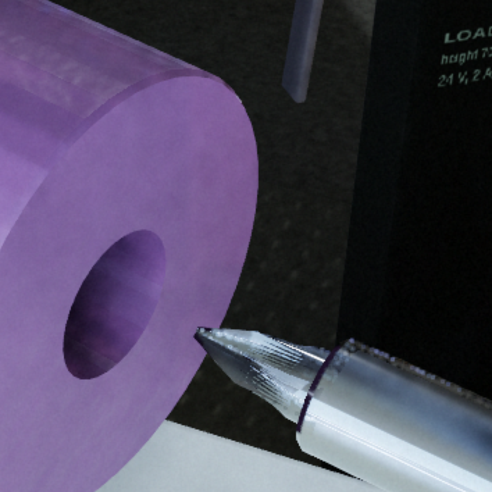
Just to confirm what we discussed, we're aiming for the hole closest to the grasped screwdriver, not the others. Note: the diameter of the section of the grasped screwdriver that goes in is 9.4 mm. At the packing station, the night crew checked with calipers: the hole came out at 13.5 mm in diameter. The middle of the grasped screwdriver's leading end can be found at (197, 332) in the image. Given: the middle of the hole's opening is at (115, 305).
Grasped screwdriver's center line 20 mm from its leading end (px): (429, 441)
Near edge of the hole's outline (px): (80, 286)
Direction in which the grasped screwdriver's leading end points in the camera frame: [-0.86, -0.40, 0.33]
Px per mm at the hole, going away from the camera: 5.7
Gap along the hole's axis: 9.6 mm
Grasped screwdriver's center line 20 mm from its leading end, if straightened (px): (416, 447)

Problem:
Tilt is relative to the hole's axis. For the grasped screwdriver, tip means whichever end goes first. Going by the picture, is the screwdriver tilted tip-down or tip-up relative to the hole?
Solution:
tip-down

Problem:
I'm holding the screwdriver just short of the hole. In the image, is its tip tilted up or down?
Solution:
Down

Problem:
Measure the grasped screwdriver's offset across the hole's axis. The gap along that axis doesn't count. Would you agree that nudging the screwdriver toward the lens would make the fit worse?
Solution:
Yes

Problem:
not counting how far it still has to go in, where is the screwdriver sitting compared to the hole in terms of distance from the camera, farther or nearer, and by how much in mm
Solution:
nearer, 4.1 mm

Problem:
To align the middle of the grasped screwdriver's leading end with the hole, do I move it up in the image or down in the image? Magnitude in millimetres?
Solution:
Down, 1.1 mm

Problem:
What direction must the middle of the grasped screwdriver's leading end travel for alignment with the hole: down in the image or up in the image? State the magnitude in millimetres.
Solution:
Down, 1.1 mm

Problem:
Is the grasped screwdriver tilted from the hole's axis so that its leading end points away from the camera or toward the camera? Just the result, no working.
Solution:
Toward

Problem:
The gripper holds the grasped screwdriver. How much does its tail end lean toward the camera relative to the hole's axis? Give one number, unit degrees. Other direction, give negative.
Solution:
-8
